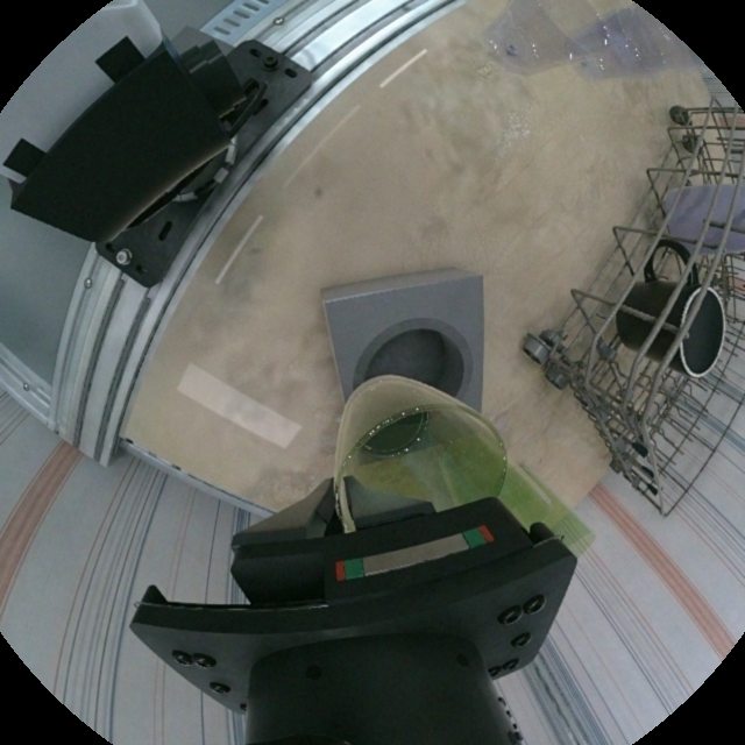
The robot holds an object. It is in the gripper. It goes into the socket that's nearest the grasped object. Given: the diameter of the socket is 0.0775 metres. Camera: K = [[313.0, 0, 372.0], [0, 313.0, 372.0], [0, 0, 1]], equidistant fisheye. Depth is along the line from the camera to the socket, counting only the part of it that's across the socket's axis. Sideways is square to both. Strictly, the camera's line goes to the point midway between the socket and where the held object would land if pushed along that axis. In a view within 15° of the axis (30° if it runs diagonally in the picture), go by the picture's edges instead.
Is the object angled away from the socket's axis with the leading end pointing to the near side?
no
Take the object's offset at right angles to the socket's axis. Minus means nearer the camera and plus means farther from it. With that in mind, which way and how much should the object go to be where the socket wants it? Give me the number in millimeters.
-6 mm
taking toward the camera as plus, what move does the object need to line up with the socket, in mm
+6 mm
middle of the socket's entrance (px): [416, 380]
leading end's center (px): [386, 417]
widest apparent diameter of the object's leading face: 87 px
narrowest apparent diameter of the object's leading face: 79 px
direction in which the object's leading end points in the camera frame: [-0.17, -0.23, 0.96]
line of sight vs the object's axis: 25°
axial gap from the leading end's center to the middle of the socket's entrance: 12 mm
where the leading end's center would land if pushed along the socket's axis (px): [382, 408]
